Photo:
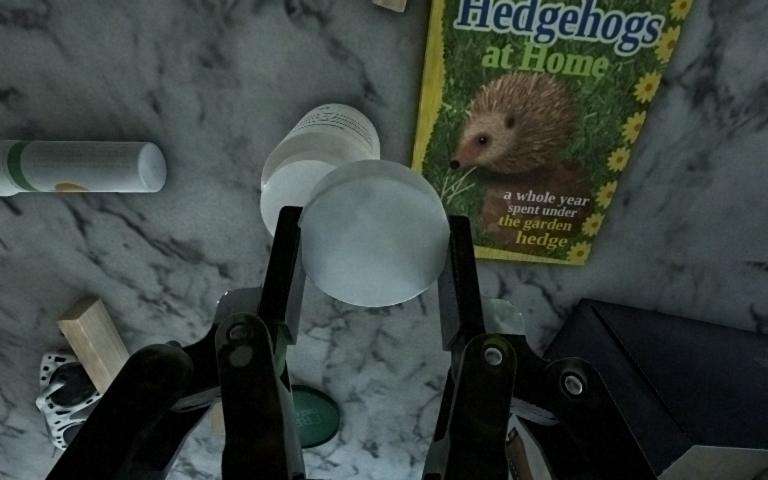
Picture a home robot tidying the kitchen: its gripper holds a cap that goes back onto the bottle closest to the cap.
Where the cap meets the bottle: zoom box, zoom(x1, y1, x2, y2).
zoom(170, 10, 550, 390)
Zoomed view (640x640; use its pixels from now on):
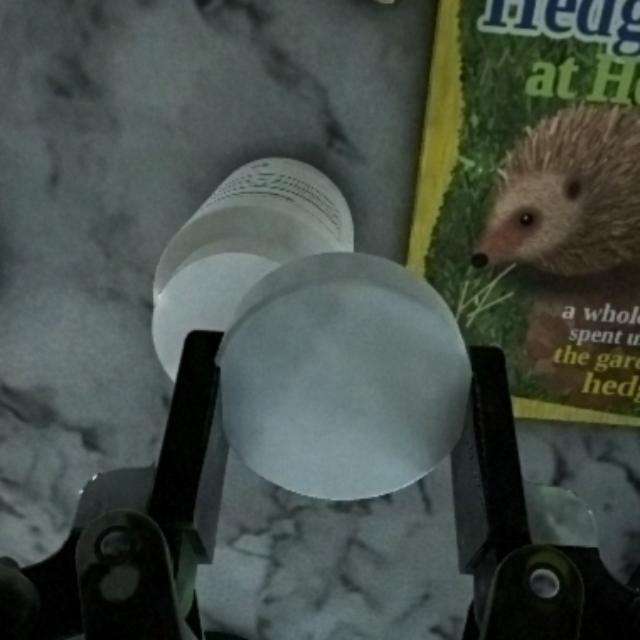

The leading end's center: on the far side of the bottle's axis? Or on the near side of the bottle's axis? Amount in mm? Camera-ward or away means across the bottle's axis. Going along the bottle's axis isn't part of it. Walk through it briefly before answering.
Leading end at (343,366), bottle at (242,339)
Gap along the axis ≈ 21.9 mm
Pushed straight on, it lands at (344,322)
Its miss has a component of 37.7 px to the near side
Scale that way ≈ 4.0 px/mm
Offset = 37.7 / 4.0 = 9.4 mm
So: near side, 9.4 mm

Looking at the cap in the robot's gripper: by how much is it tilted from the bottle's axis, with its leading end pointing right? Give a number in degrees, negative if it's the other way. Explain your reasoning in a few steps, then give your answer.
Leading end at (343,366)
10 mm back along its center line: (342,393)
If it were straight, that would be at (342,391)
The difference has a component of 0.8 px right
At about 5.45 px/mm, that's 0.8 / 5.45 = 0.1 mm
Its rear end leans asin(0.1 / 10) = 1° that way, so its leading end points left
So: -1

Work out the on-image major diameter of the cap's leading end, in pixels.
241 px

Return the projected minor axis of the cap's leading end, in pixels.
209 px

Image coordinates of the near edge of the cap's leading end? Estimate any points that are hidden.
(372,254)

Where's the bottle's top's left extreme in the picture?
(151,320)

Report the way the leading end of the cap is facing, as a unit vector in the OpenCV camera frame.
[-0.01, -0.52, 0.85]

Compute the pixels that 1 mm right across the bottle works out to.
4.4
